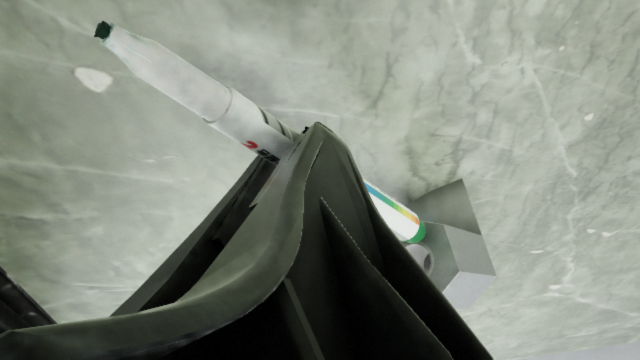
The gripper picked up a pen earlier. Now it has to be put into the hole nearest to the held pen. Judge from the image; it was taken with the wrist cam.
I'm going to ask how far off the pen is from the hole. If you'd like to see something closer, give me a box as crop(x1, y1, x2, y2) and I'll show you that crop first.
crop(310, 150, 460, 300)
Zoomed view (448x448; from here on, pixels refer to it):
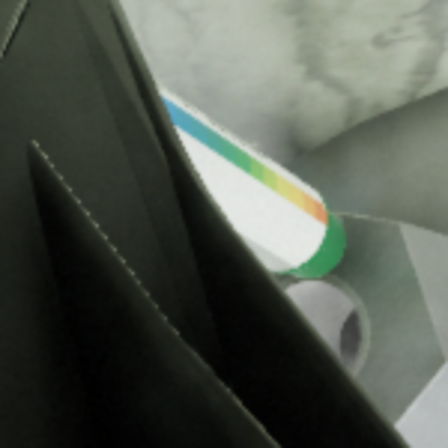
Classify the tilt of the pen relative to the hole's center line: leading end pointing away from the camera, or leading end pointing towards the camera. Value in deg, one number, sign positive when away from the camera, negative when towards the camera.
-4
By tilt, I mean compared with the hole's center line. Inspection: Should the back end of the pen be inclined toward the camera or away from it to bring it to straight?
The back end should be inclined 4° toward the camera.
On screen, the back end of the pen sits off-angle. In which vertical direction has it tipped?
Up
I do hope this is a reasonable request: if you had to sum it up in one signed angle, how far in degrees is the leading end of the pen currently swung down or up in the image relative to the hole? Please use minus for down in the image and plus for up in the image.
-10°
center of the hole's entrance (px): (311, 333)
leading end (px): (313, 244)
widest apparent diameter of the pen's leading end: 74 px
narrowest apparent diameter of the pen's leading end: 63 px
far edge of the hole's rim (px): (264, 323)
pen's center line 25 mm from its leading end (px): (210, 178)
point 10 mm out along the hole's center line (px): (274, 328)
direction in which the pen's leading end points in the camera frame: [0.58, 0.36, 0.73]
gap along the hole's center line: 0.2 cm
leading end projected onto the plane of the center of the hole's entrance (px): (321, 246)
